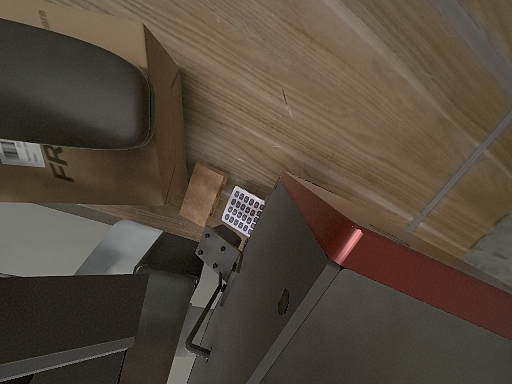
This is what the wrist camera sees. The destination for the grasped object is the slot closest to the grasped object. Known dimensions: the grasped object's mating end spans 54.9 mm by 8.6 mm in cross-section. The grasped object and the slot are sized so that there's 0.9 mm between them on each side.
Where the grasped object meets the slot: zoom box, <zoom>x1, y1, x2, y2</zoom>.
<zoom>190, 150, 290, 250</zoom>
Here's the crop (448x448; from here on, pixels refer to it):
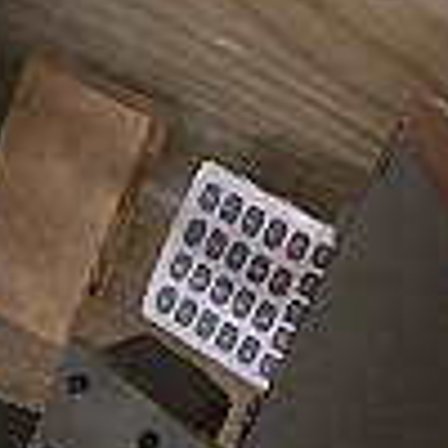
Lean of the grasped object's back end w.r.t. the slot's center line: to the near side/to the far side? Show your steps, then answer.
If it were straight, the grasped object would be seen about 78° from end-on
It's seen about 69° from end-on
Its back end leans 78 - 69 = 9° to the near side, so its leading end points to the far side
Answer: Near side
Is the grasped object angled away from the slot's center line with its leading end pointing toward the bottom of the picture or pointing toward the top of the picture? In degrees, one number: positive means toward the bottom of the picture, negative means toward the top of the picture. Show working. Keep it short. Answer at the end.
Leading end at (171, 235)
30 mm back along its center line: (252, 282)
If it were straight, that would be at (257, 278)
The difference has a component of 5.8 px toward the bottom of the picture
At about 3.31 px/mm, that's 5.8 / 3.31 = 1.8 mm
Its back end leans asin(1.8 / 30) = 3° that way, so its leading end points toward the top of the picture
Answer: -3
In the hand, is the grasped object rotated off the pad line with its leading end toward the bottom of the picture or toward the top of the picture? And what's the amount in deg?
0 deg
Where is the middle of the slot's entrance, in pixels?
(119, 226)
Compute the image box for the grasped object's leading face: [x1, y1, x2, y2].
[138, 161, 202, 307]
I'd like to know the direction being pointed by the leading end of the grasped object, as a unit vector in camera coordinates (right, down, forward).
[-0.86, -0.46, 0.24]
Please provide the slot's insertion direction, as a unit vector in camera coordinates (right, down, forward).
[-0.89, -0.44, 0.07]
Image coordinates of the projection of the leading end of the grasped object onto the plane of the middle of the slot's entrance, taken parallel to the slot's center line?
(114, 206)
